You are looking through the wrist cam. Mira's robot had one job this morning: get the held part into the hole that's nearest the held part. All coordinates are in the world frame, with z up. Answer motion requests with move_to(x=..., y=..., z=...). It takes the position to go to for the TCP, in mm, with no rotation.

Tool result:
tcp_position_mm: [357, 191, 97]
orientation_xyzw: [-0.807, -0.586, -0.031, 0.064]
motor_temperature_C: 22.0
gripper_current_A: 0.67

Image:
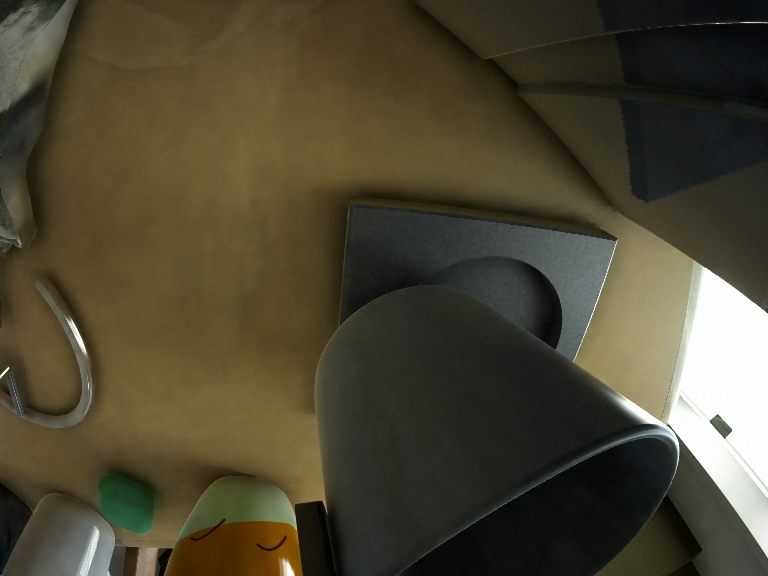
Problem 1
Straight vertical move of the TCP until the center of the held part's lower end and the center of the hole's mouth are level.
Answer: move_to(x=357, y=191, z=77)

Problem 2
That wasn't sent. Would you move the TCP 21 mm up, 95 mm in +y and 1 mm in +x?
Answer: move_to(x=358, y=286, z=118)

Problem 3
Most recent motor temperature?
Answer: 22.0 C
